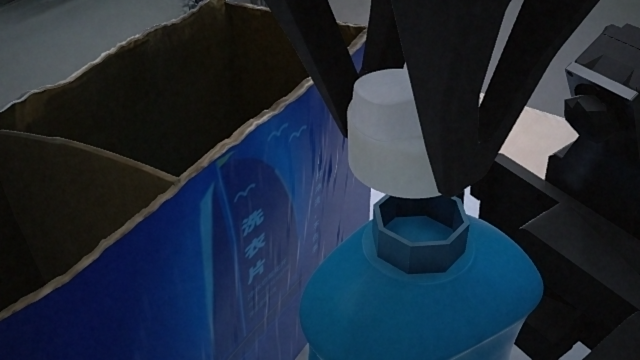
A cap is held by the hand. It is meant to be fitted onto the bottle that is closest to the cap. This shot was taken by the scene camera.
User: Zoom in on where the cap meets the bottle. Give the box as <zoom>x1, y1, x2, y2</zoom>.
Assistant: <zoom>250, 30, 510, 290</zoom>
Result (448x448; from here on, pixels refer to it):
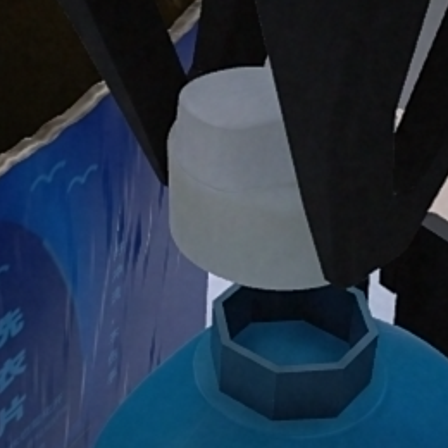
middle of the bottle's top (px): [294, 316]
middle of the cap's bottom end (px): [276, 222]
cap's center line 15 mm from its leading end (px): [283, 135]
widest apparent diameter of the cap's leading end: 216 px
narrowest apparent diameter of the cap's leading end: 126 px
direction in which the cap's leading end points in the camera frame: [0.02, 0.79, 0.61]
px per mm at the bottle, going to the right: 6.4

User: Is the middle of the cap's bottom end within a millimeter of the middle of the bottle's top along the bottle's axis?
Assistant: no
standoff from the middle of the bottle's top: 20 mm
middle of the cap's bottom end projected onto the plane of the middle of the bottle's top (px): [267, 323]

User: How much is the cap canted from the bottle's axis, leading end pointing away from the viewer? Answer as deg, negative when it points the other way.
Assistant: -0.5

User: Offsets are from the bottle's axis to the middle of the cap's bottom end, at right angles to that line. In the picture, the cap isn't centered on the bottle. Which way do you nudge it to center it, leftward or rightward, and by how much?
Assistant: Rightward, 4 mm

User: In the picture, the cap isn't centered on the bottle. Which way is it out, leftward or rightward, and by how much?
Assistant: Leftward, 4 mm

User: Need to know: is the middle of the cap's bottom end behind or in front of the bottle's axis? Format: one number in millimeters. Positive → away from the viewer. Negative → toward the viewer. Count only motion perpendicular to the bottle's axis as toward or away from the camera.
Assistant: -2

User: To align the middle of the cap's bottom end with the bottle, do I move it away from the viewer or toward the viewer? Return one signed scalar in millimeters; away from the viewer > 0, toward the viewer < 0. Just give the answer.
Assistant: 2
